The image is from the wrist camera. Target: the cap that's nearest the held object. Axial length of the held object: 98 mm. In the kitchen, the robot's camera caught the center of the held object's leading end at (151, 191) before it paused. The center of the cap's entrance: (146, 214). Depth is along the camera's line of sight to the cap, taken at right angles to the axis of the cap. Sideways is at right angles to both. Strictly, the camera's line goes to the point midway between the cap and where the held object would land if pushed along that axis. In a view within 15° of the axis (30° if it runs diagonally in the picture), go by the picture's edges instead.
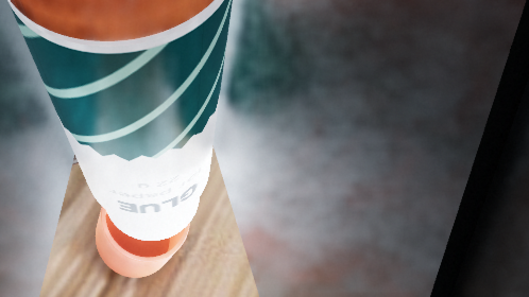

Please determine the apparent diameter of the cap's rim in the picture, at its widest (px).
83 px
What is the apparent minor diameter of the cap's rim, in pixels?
78 px
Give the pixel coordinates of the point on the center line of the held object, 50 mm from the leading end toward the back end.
(136, 88)
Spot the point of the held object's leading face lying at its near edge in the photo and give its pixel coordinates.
(128, 235)
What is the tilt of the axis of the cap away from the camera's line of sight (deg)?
19°
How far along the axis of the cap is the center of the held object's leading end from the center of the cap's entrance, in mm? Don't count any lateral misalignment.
28.9 mm
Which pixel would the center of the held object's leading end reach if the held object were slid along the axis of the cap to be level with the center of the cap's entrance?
(134, 225)
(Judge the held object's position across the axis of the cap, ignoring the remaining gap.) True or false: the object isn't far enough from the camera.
True
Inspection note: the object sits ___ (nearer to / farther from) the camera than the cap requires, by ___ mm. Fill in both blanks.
Nearer to, 4.5 mm
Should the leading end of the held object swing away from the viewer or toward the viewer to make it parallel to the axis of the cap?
Toward
